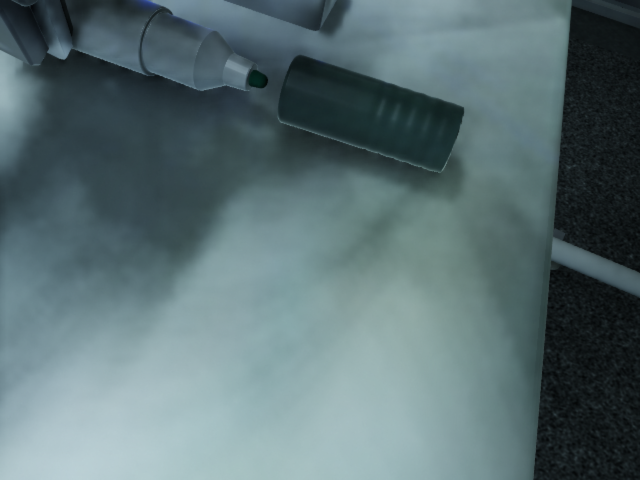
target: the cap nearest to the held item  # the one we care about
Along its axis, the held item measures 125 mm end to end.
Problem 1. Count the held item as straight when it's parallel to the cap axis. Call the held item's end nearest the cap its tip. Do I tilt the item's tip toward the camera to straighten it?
No.
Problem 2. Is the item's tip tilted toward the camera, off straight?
Yes.
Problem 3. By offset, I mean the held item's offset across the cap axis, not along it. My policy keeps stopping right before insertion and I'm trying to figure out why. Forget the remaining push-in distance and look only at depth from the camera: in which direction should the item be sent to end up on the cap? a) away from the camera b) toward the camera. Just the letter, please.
a
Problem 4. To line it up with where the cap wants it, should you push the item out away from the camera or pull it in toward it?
Push out
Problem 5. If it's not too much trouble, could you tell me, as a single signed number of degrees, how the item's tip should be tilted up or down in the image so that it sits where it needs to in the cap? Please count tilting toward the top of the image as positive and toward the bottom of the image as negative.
+2.5°
